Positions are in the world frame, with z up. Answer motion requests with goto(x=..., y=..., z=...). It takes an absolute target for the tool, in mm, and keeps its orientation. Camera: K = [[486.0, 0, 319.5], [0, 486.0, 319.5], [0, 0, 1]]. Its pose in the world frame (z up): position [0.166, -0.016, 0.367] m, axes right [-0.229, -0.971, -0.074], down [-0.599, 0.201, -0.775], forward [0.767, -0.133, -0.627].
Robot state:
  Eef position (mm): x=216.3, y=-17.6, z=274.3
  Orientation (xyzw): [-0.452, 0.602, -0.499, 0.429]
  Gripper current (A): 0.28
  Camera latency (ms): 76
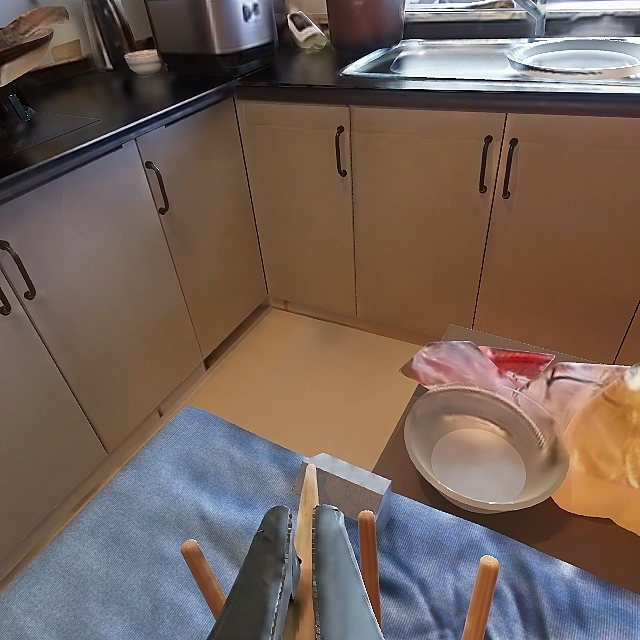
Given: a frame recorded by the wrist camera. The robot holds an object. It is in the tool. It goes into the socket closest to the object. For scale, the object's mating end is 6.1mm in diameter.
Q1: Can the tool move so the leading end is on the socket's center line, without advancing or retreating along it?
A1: goto(x=208.8, y=-19.4, z=269.3)
